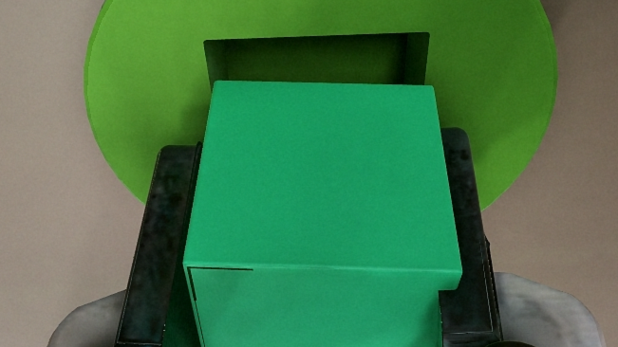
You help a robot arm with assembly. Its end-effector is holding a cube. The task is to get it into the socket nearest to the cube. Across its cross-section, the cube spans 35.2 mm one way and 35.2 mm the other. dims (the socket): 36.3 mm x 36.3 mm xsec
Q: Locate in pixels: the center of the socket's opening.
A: [317, 123]
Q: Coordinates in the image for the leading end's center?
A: [319, 155]
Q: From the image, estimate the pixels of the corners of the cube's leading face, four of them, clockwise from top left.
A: [213, 78], [433, 83], [405, 217], [229, 211]
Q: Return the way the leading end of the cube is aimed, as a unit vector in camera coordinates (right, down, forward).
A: [0.05, -0.74, 0.67]
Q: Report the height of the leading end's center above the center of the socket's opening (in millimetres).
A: 3.1 mm
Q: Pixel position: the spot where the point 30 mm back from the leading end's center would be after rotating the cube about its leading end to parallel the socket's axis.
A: [324, 293]
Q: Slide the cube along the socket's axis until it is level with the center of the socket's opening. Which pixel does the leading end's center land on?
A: [319, 143]
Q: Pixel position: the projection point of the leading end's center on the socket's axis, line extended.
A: [318, 134]
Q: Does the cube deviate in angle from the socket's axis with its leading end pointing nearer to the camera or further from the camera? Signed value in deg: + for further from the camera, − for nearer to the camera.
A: -5
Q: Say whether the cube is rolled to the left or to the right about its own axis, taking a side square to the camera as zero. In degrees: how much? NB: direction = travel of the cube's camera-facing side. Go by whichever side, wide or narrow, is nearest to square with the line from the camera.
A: right, 1 degree
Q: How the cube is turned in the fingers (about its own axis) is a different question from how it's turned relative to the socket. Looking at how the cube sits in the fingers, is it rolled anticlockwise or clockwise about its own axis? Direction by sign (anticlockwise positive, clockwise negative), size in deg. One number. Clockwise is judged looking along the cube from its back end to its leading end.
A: -9
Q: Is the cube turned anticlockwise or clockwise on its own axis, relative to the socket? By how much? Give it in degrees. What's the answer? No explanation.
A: clockwise, 3 degrees
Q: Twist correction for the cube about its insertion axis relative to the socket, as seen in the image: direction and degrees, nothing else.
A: counterclockwise 3°
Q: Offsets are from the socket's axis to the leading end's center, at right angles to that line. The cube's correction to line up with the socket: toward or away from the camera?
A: Toward
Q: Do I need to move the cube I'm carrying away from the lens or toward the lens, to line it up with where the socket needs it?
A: I need to move it toward the lens.
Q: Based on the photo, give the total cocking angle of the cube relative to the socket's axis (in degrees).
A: 5 degrees
